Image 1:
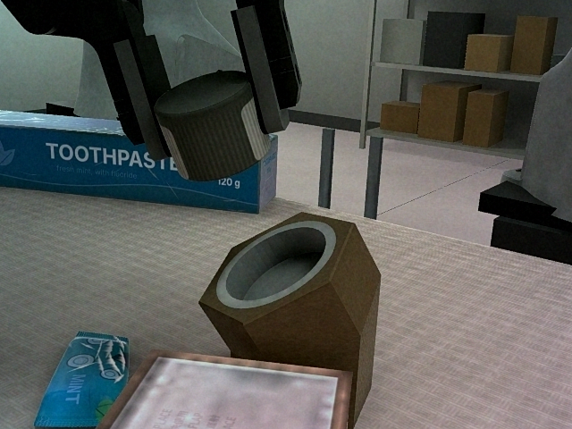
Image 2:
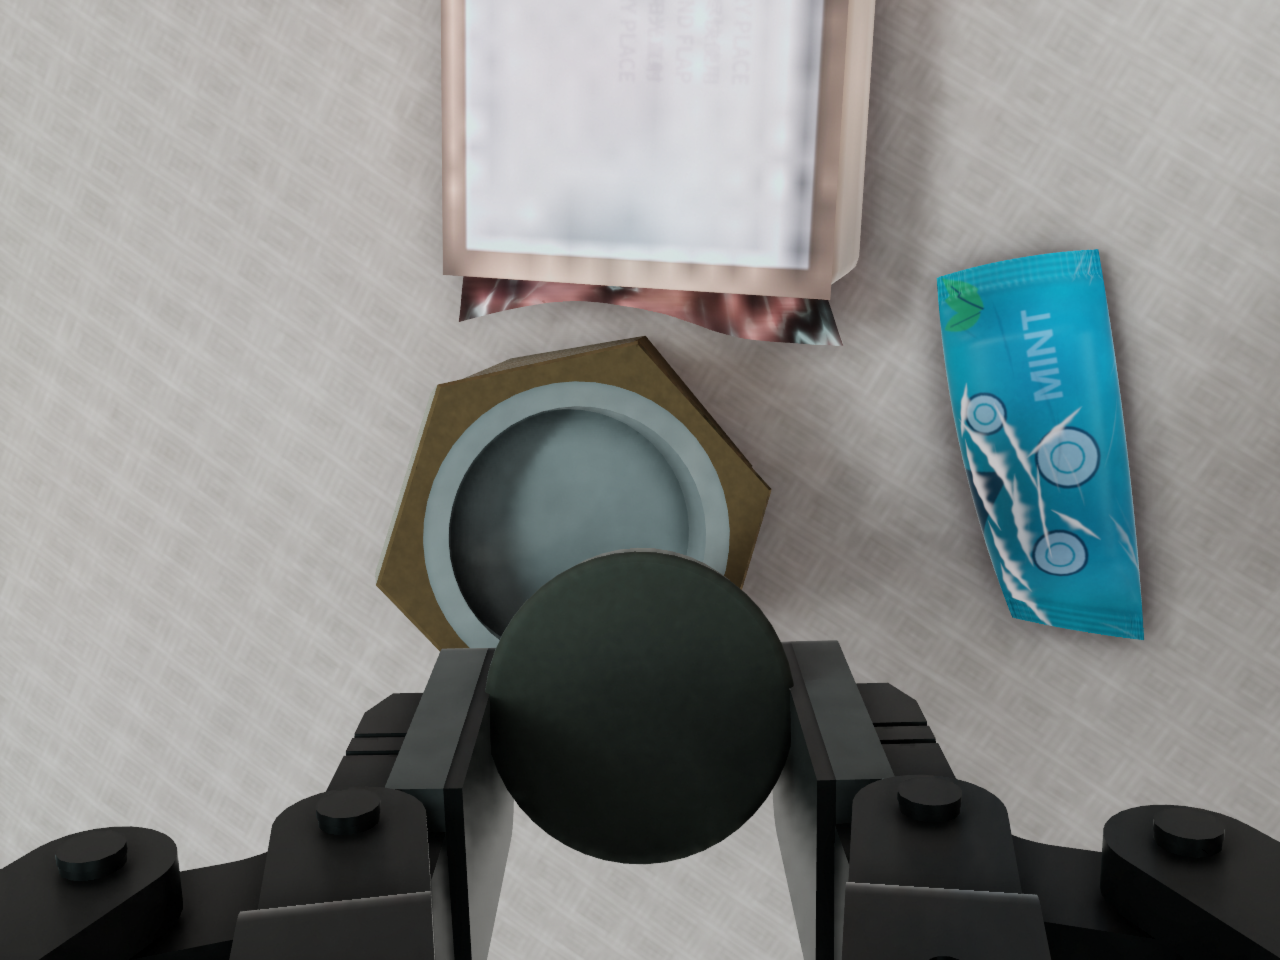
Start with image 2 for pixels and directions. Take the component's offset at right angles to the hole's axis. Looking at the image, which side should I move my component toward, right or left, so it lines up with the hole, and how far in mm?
Left, 2.2 mm
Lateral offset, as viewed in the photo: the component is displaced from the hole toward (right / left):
Right
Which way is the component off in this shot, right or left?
It's off to the right.
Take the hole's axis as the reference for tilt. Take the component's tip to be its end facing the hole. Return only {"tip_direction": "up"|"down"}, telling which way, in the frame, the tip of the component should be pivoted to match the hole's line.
{"tip_direction": "up"}
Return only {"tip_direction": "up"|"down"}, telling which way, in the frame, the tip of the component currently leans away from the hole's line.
{"tip_direction": "down"}
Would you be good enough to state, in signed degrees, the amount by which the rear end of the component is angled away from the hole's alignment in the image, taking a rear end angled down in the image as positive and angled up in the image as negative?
-2.4°
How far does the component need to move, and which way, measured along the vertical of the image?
14.9 mm toward the top
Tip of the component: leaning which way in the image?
Right
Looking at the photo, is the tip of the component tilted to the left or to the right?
To the right.
